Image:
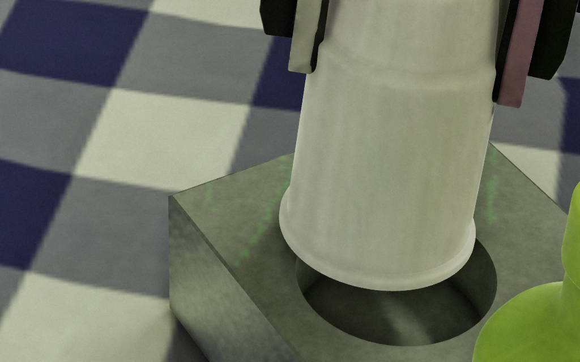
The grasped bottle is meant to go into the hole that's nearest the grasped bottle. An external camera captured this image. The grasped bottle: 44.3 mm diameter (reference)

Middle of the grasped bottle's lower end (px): [376, 226]
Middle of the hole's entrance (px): [396, 271]
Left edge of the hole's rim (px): [296, 258]
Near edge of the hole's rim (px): [387, 345]
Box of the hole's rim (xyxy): [295, 204, 496, 346]
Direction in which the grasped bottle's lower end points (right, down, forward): [-0.10, 0.79, 0.60]
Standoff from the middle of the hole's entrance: 6.0 mm
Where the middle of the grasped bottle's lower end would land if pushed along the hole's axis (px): [374, 245]
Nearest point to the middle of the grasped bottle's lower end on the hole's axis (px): [398, 252]

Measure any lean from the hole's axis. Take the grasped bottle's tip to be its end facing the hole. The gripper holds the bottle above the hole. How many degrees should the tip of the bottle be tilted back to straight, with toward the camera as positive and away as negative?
-4°

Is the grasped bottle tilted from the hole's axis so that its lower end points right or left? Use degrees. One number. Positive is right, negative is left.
-2

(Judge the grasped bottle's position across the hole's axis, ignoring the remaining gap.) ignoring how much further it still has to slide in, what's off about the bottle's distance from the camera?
it's too far
